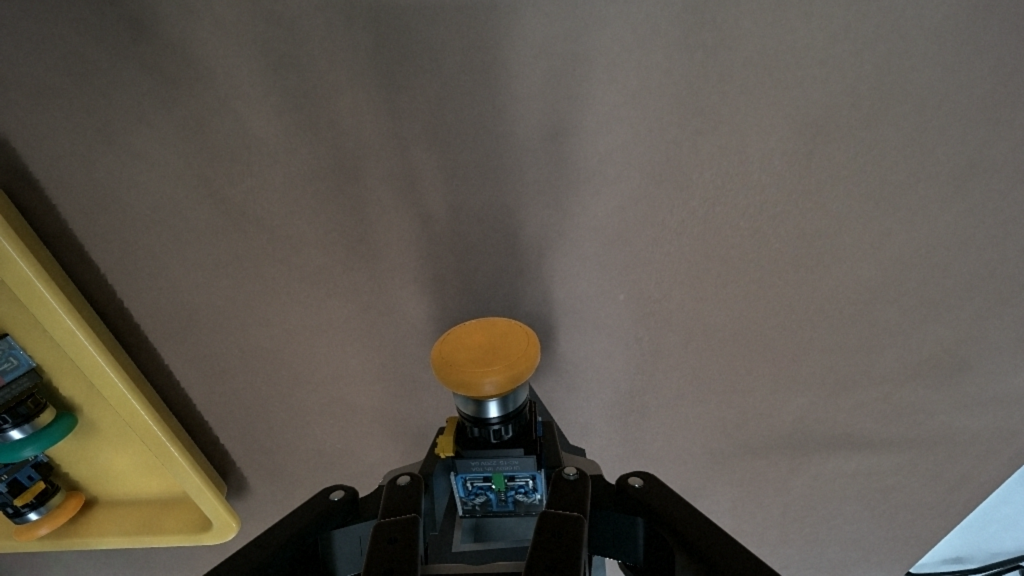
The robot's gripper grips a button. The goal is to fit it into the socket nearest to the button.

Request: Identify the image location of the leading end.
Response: (505, 486)
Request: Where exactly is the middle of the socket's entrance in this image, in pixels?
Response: (509, 499)
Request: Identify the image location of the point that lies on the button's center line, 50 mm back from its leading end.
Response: (492, 400)
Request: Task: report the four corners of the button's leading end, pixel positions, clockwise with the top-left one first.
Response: (469, 460), (544, 457), (547, 517), (459, 519)
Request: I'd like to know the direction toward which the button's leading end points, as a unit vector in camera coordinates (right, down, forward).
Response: [0.09, 0.90, 0.43]
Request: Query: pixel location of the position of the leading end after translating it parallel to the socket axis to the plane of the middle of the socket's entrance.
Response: (507, 493)
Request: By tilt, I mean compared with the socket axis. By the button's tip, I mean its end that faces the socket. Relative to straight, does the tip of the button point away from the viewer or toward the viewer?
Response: toward
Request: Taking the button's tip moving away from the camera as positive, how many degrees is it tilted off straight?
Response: -3°
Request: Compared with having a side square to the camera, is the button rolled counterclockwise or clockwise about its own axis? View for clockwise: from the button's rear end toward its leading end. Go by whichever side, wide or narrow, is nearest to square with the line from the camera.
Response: clockwise
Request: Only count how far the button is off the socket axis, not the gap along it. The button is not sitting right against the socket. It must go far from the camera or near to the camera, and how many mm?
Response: Near to the camera, by 3.1 mm.
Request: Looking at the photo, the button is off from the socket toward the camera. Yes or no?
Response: No
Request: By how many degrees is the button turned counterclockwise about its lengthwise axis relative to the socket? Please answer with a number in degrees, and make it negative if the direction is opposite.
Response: -1
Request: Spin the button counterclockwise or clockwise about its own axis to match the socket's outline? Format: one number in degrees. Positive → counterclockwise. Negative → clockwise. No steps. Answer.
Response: 1
